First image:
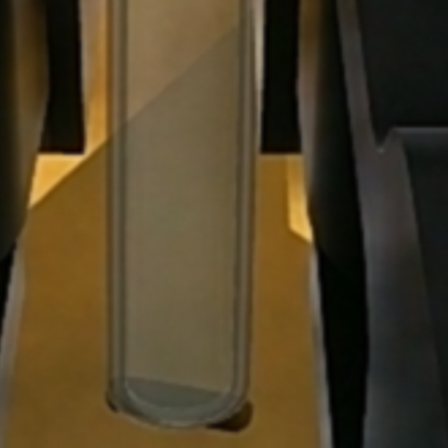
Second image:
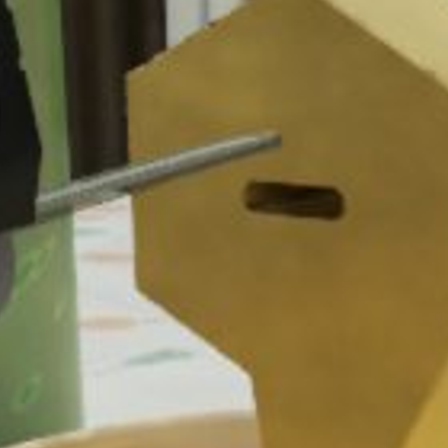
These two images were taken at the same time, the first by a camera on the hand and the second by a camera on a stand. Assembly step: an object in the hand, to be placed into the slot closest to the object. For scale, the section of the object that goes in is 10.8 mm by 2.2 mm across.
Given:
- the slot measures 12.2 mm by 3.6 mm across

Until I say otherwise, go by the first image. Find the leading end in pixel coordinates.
(178, 425)

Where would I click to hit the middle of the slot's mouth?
(178, 403)

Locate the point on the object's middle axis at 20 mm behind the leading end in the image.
(180, 229)

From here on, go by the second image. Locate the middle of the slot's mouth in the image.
(293, 200)

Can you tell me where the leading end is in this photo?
(253, 142)

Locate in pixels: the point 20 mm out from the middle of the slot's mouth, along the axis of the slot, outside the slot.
(201, 223)

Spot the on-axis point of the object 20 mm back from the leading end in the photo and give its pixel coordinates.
(157, 175)

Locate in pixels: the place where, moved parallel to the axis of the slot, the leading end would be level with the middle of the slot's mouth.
(281, 136)

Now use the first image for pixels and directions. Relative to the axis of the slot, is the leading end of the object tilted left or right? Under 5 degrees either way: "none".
none

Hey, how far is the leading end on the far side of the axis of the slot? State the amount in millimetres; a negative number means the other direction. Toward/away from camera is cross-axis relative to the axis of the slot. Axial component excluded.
-7

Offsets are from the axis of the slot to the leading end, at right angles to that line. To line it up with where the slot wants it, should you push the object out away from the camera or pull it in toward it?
Push out

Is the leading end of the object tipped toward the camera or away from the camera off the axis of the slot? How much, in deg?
4.2 degrees toward

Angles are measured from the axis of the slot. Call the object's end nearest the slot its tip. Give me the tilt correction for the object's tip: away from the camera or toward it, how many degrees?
Away from the camera, 4.2°

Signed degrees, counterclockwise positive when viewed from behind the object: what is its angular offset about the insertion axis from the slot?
+12.4

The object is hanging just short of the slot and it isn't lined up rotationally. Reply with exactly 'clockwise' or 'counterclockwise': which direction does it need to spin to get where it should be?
clockwise

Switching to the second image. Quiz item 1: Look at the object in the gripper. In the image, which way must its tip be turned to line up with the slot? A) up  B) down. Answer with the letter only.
B
